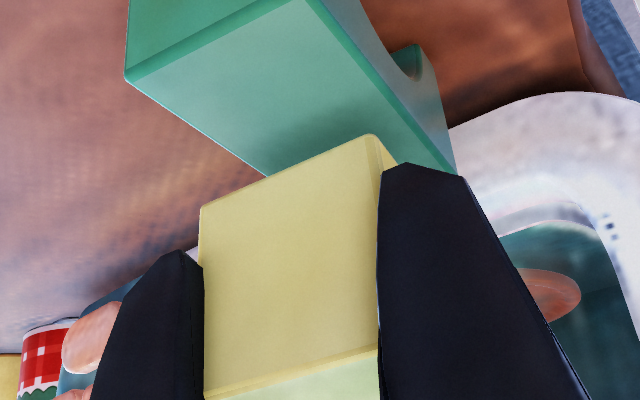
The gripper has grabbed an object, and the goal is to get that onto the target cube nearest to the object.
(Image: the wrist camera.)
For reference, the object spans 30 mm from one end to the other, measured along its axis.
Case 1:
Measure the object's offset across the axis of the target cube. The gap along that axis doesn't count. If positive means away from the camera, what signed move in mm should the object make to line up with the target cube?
-1.8 mm
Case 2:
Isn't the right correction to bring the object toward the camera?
Yes
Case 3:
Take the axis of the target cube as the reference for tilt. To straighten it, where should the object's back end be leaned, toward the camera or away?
It should be leaned away from the camera.
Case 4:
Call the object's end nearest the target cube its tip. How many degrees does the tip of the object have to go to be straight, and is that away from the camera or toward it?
9°, toward the camera
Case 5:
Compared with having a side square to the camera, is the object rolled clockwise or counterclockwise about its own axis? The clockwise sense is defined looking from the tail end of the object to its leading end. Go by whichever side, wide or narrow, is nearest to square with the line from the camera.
Counterclockwise
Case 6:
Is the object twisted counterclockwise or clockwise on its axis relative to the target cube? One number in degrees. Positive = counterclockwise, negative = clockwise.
-1
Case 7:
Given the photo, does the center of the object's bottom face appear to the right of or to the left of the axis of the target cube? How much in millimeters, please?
0.3 mm left
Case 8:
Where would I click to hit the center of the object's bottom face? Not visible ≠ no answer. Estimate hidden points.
(328, 215)
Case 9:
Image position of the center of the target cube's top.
(321, 140)
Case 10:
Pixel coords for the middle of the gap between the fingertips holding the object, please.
(314, 261)
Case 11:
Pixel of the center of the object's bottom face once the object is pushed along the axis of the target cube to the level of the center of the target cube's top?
(320, 146)
